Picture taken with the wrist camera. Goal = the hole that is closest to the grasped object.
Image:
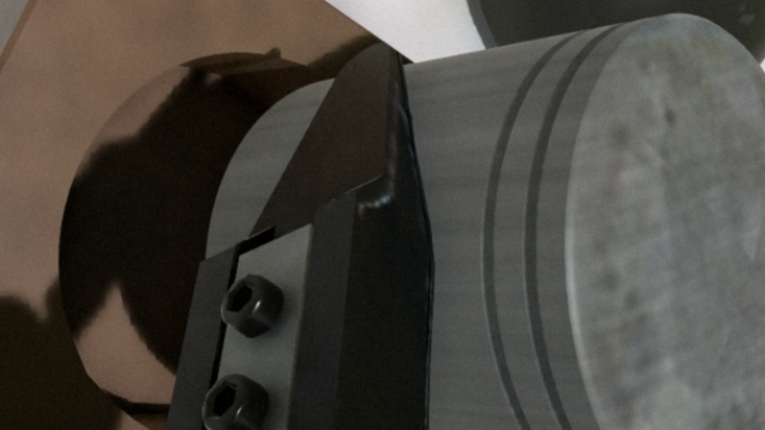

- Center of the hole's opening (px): [249, 248]
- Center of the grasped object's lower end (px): [361, 269]
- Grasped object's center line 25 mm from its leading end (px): [502, 266]
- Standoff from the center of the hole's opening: 10.7 mm
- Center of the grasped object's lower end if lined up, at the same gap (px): [289, 253]
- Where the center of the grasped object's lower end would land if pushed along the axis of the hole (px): [318, 264]
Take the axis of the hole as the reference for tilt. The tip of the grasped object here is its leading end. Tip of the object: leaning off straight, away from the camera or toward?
Toward
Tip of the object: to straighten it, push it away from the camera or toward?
Away
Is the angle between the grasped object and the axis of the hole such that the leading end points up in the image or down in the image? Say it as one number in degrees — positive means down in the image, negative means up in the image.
6
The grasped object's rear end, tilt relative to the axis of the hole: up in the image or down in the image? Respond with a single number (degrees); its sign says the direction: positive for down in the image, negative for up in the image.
-6
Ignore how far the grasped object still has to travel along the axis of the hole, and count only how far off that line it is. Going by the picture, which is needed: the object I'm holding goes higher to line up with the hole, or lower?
higher
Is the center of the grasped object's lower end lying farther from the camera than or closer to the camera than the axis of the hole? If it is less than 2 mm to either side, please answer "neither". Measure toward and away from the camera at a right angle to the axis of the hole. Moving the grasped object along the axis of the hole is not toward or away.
Farther
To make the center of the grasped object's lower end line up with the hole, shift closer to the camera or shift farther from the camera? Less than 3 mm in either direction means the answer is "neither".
Closer
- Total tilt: 10 degrees
